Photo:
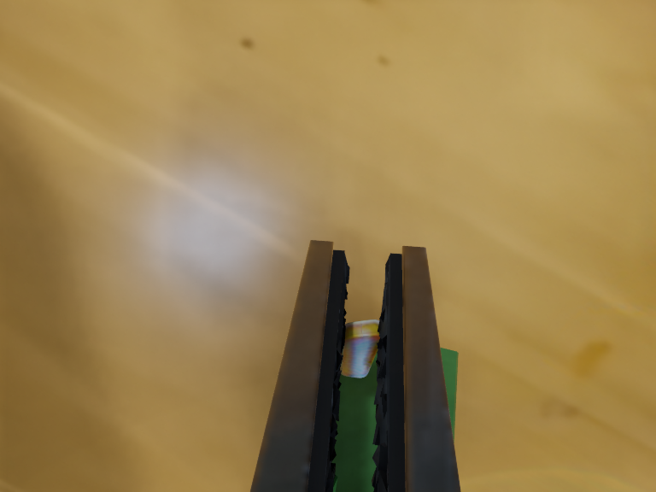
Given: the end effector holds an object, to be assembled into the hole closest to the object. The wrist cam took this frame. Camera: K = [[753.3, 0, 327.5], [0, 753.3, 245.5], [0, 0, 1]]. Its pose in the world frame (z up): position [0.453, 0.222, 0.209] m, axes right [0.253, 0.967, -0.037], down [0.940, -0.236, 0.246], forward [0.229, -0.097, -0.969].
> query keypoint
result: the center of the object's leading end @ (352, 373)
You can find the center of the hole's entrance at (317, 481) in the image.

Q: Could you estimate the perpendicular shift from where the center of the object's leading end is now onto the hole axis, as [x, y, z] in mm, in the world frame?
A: [3.7, -2.3, 7.0]
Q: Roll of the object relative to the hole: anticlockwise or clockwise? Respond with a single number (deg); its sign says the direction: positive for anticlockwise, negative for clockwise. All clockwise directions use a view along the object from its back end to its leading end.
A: 11
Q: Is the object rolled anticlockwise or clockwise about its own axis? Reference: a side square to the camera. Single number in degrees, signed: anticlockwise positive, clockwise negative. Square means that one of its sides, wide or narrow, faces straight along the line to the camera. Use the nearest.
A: 15
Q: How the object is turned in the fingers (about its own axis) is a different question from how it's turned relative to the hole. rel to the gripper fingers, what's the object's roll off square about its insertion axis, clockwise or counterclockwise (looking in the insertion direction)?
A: counterclockwise
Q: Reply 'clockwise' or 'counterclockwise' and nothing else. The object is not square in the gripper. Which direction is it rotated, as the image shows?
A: counterclockwise
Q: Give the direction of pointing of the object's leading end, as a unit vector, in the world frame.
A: [0.77, -0.35, -0.53]
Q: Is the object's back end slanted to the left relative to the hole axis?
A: Yes
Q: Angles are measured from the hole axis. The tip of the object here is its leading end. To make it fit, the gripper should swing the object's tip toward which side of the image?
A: Left
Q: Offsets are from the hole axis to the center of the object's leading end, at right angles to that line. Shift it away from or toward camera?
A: Toward
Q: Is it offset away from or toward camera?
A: Away
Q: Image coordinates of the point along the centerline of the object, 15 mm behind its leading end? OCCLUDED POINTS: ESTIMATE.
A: (365, 326)
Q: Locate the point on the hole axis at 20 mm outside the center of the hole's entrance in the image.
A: (335, 436)
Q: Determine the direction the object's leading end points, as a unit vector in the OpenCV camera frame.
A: [-0.12, 0.68, 0.72]
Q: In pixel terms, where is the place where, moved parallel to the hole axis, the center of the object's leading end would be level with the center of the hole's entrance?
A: (324, 447)
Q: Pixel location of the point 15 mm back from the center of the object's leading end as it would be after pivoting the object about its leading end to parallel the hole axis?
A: (370, 327)
